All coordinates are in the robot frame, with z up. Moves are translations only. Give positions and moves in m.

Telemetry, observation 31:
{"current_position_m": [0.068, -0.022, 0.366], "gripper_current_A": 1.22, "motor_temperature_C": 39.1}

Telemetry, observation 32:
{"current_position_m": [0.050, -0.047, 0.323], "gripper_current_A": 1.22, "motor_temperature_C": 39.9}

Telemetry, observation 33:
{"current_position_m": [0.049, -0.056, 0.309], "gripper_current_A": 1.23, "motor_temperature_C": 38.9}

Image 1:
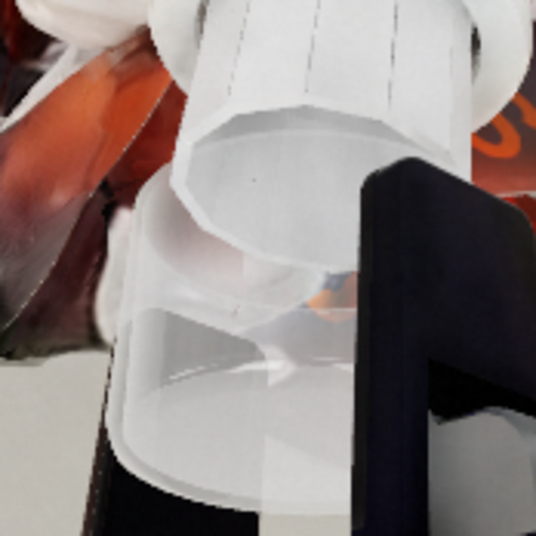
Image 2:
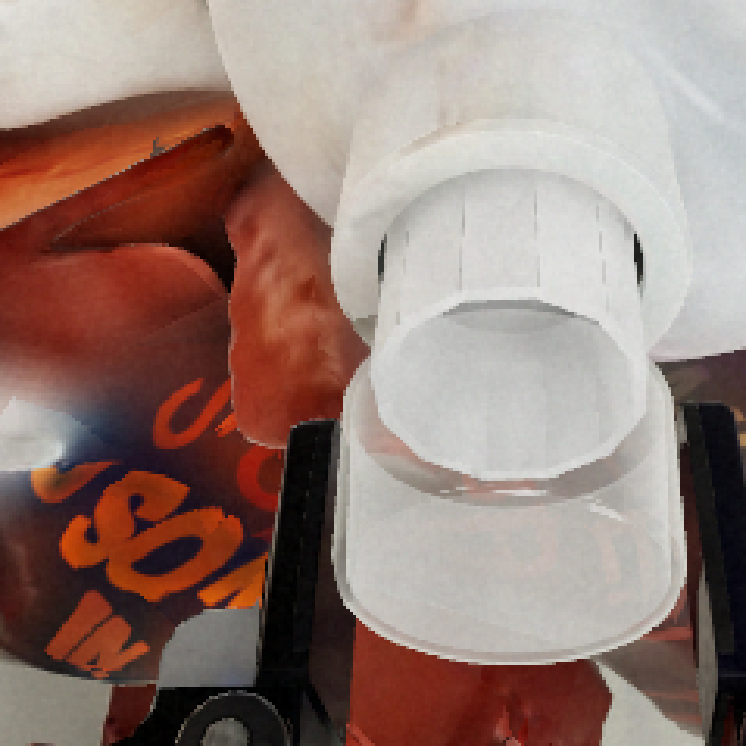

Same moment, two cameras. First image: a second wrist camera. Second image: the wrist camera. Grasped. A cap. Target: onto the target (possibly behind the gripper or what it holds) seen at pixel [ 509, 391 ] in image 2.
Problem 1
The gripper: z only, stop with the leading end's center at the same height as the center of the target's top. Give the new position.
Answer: [0.049, -0.056, 0.304]
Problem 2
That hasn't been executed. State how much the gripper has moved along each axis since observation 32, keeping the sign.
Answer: [-0.001, -0.009, -0.014]
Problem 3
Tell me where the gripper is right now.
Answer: [0.049, -0.056, 0.309]
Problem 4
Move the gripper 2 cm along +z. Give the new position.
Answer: [0.049, -0.056, 0.329]
